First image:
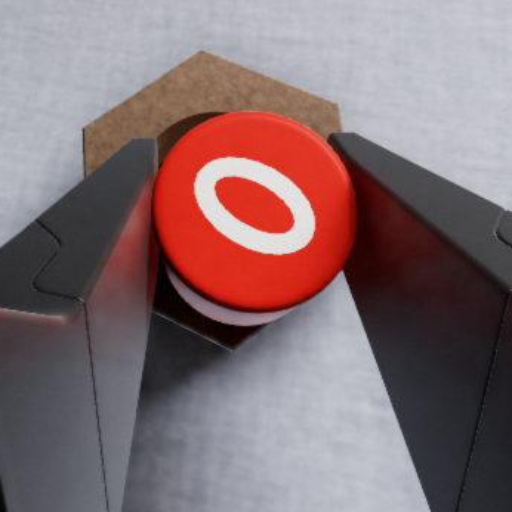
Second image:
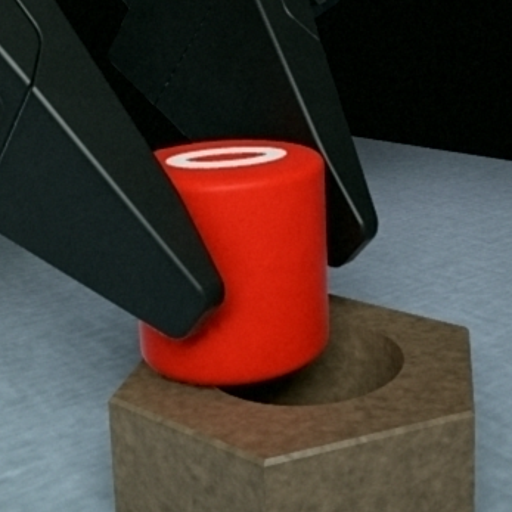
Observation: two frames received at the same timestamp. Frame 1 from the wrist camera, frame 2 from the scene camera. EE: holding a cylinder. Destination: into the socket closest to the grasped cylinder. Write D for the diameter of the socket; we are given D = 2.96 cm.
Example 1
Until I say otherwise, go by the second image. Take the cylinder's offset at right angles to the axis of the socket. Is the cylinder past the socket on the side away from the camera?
Yes
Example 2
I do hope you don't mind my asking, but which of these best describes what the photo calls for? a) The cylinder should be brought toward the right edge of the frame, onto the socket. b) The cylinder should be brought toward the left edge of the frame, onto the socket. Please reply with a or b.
a
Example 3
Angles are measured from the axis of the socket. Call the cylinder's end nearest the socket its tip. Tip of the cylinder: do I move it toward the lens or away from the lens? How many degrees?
Toward the lens, 2°
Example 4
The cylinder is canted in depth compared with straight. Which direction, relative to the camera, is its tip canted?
Away from the camera
